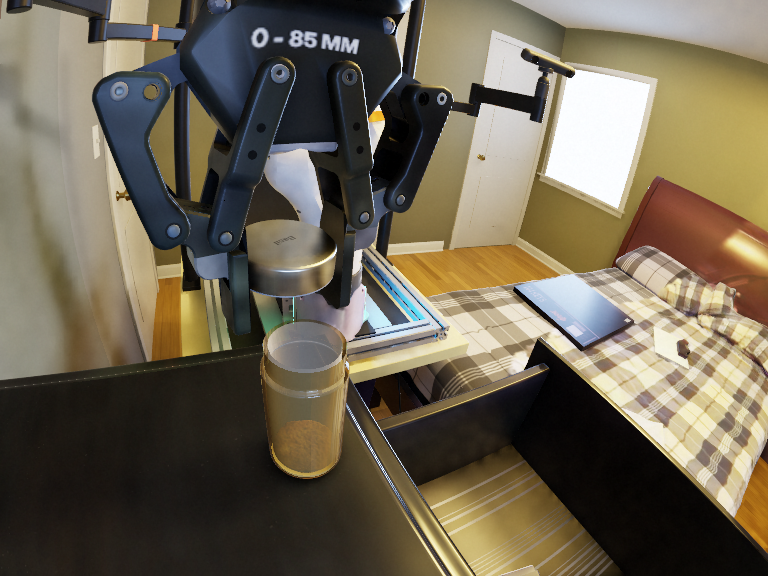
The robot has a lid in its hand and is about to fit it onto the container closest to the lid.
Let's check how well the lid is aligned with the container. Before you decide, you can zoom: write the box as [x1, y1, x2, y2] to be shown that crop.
[140, 170, 400, 430]
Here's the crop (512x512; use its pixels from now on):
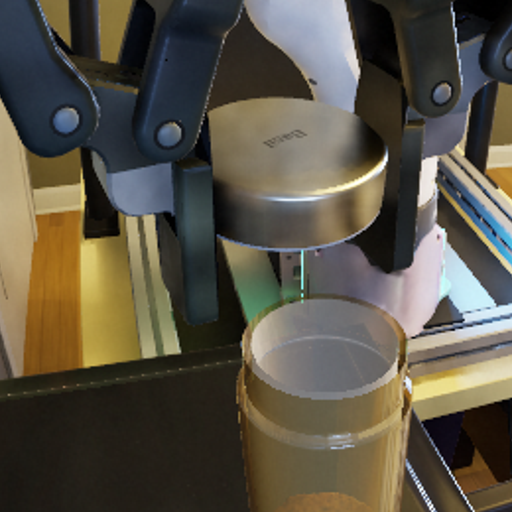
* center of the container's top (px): (324, 378)
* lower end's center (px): (282, 192)
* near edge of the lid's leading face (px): (278, 252)
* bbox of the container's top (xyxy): [239, 326, 410, 440]
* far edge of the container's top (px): (322, 325)
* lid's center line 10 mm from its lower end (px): (284, 152)
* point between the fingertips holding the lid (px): (289, 282)
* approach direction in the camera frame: [-0.13, 0.86, 0.49]
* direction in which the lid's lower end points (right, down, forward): [-0.18, 0.82, 0.54]
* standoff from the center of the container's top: 44.9 mm
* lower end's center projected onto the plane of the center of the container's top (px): (284, 350)
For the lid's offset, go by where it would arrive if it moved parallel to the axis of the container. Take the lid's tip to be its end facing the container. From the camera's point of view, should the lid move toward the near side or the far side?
Toward the near side.
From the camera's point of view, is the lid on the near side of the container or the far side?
The far side.
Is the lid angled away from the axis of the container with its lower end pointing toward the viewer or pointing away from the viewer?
away
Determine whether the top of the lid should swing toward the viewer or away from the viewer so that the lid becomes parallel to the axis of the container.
away
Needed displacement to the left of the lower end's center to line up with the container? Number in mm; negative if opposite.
-10.0
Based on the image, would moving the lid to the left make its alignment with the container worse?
Yes
